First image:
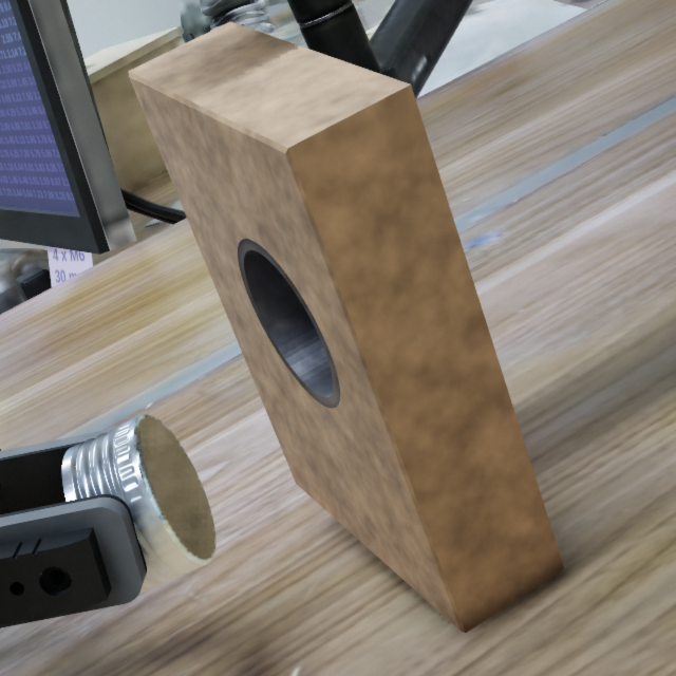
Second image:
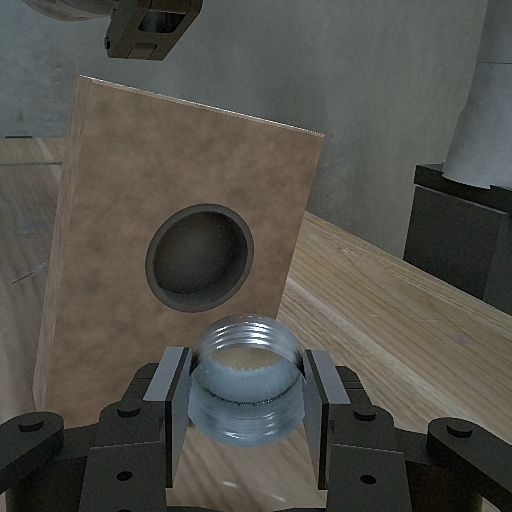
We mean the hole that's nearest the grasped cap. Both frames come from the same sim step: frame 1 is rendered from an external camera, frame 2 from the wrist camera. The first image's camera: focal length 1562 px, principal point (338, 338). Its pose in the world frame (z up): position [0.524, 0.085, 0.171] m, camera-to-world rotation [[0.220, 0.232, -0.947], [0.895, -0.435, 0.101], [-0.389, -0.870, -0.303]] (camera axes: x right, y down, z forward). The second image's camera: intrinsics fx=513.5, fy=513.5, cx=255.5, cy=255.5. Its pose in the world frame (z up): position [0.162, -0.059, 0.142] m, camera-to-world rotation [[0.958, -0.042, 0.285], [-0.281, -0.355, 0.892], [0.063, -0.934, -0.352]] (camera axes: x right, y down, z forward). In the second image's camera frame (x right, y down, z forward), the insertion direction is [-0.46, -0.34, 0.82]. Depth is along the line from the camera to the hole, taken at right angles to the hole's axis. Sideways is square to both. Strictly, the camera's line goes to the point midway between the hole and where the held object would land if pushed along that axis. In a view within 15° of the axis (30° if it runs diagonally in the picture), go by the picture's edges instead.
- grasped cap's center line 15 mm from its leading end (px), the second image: (246, 391)
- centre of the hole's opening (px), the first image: (287, 324)
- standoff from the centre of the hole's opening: 37.5 mm

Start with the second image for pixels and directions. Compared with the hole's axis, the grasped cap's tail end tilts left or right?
left

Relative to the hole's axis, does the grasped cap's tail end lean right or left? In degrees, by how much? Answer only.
left, 22.2°

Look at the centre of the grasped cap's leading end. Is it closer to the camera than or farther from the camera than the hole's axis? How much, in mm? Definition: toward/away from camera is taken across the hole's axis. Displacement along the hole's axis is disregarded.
farther, 15.7 mm

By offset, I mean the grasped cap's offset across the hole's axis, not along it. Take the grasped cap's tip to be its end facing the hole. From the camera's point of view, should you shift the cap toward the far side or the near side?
The near side
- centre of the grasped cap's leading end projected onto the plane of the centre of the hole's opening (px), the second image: (202, 309)
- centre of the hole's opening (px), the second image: (202, 259)
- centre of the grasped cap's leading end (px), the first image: (179, 487)
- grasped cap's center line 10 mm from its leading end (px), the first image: (138, 505)
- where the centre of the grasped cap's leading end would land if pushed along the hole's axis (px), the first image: (324, 403)
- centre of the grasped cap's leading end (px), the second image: (247, 360)
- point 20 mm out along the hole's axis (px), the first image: (209, 367)
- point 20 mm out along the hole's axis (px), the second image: (225, 281)
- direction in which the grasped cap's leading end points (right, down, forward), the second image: [-0.01, -0.41, 0.91]

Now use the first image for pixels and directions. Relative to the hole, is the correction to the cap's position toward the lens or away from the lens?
Toward the lens

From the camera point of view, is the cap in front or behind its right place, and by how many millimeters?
Behind, 5.8 mm
